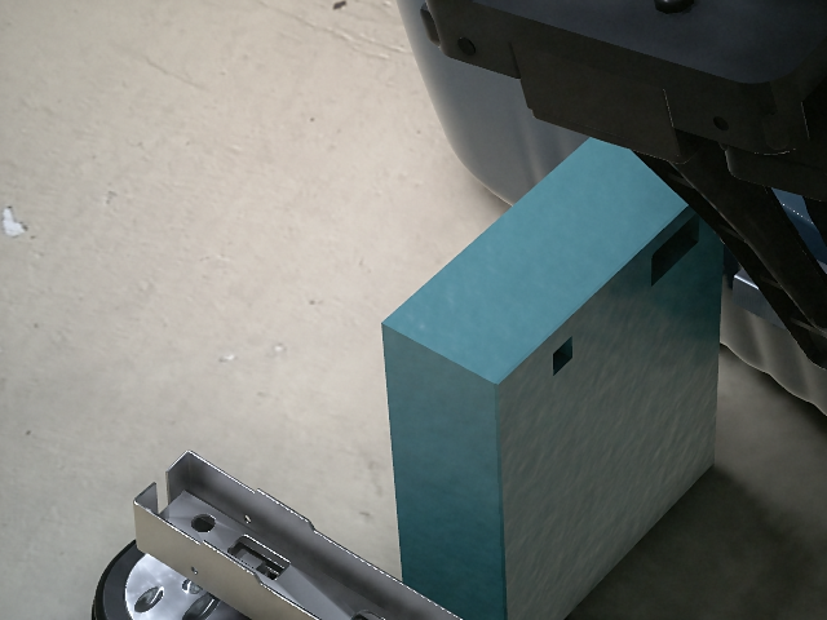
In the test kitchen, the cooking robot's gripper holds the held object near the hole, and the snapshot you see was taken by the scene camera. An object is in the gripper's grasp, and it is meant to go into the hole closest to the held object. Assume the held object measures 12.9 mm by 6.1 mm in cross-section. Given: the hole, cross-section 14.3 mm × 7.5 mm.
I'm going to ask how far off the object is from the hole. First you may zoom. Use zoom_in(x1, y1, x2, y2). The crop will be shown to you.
zoom_in(610, 190, 800, 380)
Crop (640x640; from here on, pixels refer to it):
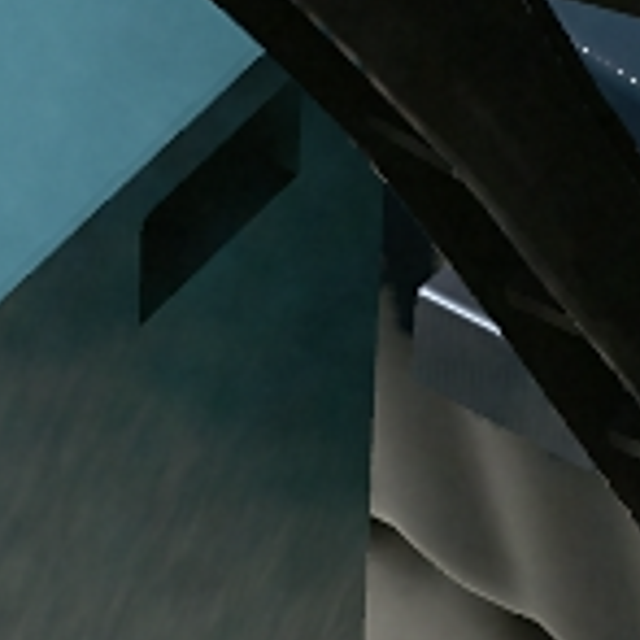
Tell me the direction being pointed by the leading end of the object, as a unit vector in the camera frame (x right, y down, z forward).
[-0.77, -0.43, 0.48]
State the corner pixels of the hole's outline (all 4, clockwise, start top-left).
(140, 220), (302, 67), (298, 174), (139, 327)
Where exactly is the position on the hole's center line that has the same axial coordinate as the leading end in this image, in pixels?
(399, 283)
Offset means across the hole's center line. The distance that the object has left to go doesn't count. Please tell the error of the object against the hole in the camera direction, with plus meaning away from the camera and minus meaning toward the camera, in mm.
+9 mm
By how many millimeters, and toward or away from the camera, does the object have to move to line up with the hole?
9 mm toward the camera.
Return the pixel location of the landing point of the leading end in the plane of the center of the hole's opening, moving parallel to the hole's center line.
(308, 183)
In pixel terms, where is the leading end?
(484, 268)
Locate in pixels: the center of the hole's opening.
(220, 197)
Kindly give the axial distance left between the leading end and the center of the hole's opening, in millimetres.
11 mm
